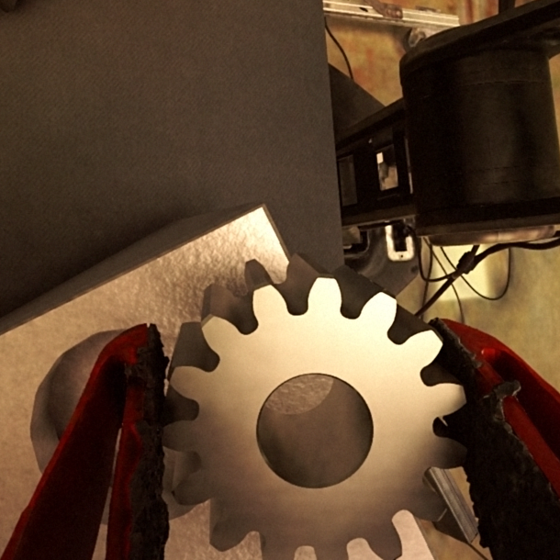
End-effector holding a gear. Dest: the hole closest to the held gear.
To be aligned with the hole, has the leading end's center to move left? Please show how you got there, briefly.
Leading end at [291, 371], hole at [131, 428]
Gap along the axis ≈ 25.4 mm
Pushed straight in, it lands at [277, 334]
Its miss has a component of 136.7 px right
Scale that way ≈ 4.52 px/mm
Offset = 136.7 / 4.52 = 30.2 mm
Answer: Yes
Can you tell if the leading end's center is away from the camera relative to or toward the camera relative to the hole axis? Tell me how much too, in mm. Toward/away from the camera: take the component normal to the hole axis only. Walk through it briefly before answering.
Leading end at [291, 371], hole at [131, 428]
Gap along the axis ≈ 25.4 mm
Pushed straight in, it lands at [277, 334]
Its miss has a component of 106.6 px toward the camera
Scale that way ≈ 4.47 px/mm
Offset = 106.6 / 4.47 = 23.8 mm
Answer: 23.8 mm toward
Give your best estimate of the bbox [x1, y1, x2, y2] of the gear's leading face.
[171, 252, 408, 486]
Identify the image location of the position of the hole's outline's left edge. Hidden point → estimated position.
[30, 419]
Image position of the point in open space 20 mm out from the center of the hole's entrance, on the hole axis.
[115, 472]
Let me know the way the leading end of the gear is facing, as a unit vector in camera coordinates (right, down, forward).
[0.00, -0.04, 1.00]
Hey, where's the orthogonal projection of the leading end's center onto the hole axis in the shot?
[110, 487]
